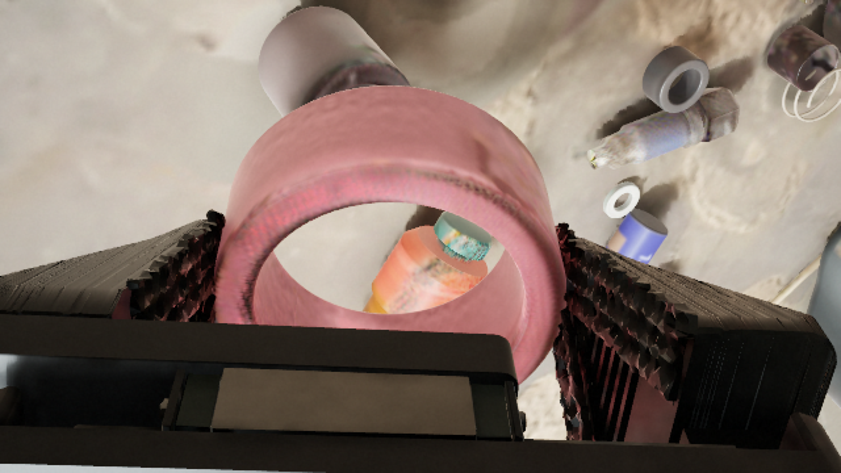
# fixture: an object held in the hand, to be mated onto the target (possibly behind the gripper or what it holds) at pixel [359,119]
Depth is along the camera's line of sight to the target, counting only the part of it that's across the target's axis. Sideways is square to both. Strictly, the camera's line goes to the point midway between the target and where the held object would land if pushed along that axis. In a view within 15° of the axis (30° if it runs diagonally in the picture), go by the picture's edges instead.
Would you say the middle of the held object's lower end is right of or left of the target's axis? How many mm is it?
8.7 mm left

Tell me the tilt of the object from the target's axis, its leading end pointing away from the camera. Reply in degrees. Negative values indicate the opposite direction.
14

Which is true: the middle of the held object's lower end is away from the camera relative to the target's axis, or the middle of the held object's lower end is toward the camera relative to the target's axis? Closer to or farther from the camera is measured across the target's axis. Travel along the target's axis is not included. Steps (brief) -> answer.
Leading end at [389, 222], target at [359, 119]
Gap along the axis ≈ 18.8 mm
Pushed straight on, it lands at [355, 176]
Its miss has a component of 42.7 px away from the camera
Scale that way ≈ 3.32 px/mm
Offset = 42.7 / 3.32 = 12.9 mm
Answer: away

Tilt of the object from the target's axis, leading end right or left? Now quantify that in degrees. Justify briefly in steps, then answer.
Leading end at [389, 222]
20 mm back along its center line: [390, 283]
If it were straight, that would be at [430, 278]
The difference has a component of 34.4 px left
At about 4.88 px/mm, that's 34.4 / 4.88 = 7.0 mm
Its back end leans asin(7.0 / 20) = 20° that way, so its leading end points right
Answer: 20° right

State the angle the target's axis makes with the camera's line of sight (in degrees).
40

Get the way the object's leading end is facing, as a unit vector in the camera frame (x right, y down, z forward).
[-0.03, -0.63, 0.78]

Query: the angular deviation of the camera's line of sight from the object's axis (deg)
38

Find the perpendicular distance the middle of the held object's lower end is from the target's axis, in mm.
15.5

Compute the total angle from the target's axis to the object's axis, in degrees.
25
